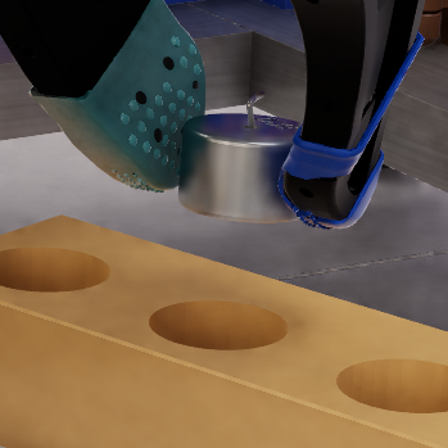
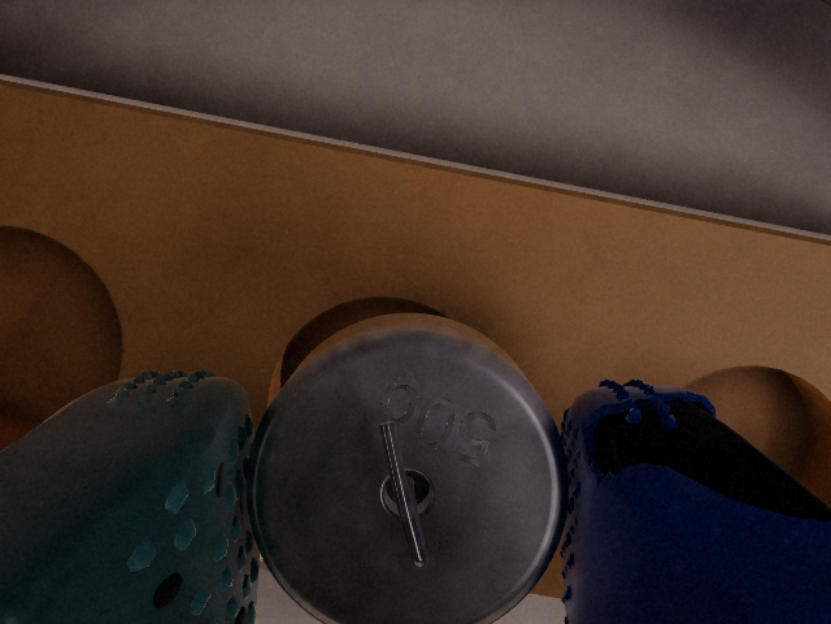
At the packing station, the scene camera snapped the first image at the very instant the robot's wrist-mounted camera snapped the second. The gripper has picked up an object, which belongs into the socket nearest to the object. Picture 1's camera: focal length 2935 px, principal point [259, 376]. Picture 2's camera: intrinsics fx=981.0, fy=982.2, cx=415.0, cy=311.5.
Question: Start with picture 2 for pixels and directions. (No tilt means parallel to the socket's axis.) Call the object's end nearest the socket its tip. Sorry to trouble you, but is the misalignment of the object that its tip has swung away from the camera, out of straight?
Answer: Yes
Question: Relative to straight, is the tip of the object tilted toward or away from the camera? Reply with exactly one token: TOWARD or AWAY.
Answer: AWAY
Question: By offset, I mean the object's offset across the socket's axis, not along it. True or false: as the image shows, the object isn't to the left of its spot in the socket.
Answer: True
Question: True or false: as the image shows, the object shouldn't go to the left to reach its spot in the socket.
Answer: False
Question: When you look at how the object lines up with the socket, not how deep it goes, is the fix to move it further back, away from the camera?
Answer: Yes
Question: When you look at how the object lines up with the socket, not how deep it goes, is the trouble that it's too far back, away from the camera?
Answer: No
